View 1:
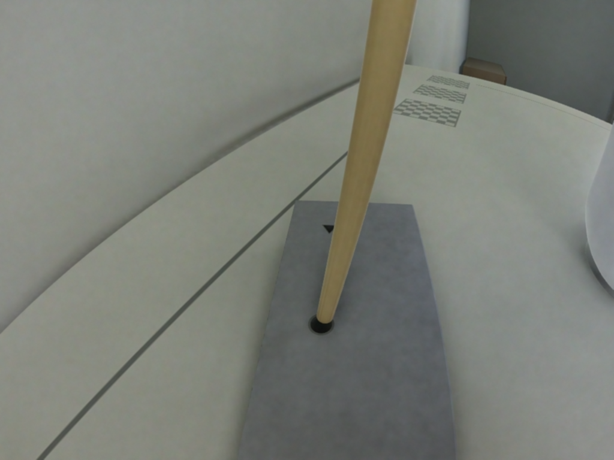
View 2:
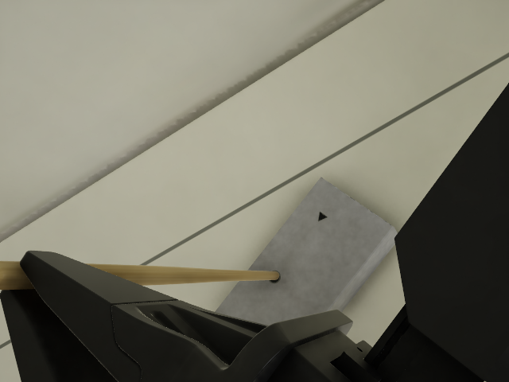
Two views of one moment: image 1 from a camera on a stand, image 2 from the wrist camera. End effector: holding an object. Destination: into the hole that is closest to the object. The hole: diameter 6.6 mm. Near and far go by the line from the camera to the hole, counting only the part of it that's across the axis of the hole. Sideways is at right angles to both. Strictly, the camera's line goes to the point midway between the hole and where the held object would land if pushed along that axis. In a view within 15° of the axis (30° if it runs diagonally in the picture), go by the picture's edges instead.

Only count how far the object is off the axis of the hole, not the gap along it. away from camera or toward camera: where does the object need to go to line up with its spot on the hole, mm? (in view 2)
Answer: away from camera, 1.2 mm
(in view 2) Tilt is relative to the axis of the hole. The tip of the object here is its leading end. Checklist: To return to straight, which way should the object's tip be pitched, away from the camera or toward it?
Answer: The tip should be pitched 5° toward the camera.
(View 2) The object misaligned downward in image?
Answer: No
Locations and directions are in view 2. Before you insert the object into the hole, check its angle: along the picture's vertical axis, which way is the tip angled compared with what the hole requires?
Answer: Up
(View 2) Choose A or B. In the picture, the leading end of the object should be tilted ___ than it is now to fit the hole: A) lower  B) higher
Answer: A
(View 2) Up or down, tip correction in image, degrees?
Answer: Down 9°
